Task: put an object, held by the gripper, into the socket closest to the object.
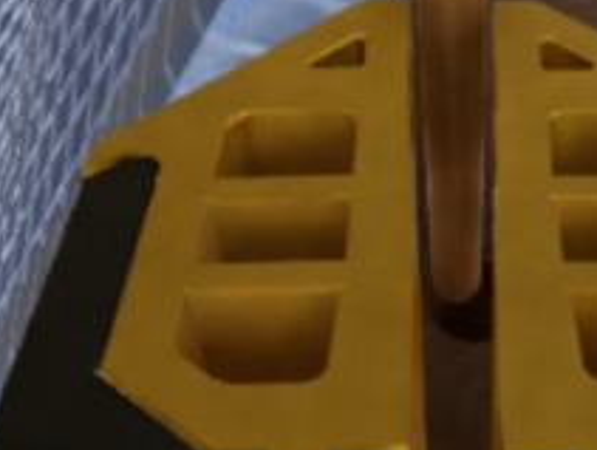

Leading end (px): [456, 293]
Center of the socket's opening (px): [474, 300]
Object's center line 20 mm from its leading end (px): [454, 157]
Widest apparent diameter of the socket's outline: 96 px
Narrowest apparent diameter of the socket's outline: 82 px
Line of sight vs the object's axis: 40.8 degrees
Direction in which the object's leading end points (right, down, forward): [0.02, 0.79, 0.61]
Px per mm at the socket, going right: 9.4
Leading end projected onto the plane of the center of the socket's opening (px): [455, 301]
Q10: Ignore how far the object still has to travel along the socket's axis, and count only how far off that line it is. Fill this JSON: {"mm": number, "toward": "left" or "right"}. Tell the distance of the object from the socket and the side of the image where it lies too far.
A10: {"mm": 1.9, "toward": "left"}
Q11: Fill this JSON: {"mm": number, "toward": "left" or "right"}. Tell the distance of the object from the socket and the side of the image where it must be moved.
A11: {"mm": 1.9, "toward": "right"}
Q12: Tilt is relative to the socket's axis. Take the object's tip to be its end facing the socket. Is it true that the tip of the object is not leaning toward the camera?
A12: No
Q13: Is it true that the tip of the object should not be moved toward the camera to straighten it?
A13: Yes
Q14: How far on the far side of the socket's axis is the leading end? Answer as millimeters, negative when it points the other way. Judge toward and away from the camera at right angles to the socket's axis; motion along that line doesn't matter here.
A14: -0.5
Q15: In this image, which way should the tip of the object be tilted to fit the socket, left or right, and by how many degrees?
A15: Left, 5.0 degrees
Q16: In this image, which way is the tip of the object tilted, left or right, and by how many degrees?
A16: Right, 5.0 degrees
